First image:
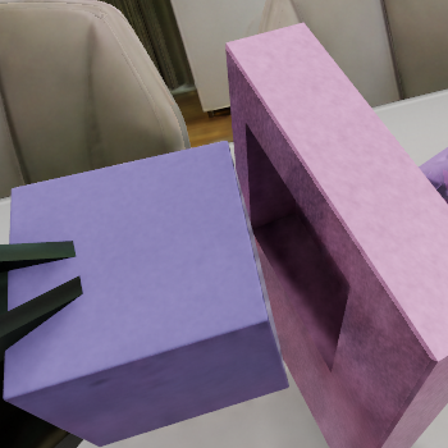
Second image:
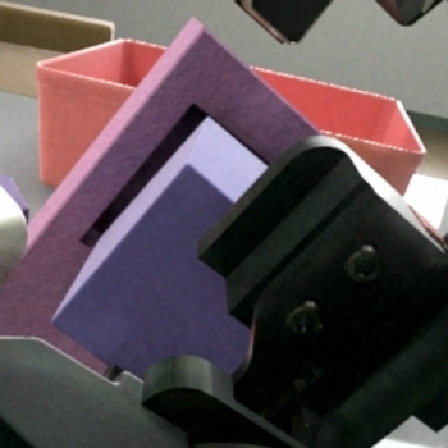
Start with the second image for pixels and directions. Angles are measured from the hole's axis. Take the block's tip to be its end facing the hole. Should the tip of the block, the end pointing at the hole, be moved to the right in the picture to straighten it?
No
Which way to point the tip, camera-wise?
Toward the camera.
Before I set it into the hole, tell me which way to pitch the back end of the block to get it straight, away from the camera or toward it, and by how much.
Away from the camera by 9°
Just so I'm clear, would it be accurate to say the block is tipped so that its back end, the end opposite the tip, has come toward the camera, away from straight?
Yes
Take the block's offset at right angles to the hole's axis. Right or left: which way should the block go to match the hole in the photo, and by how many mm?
Left, 3 mm
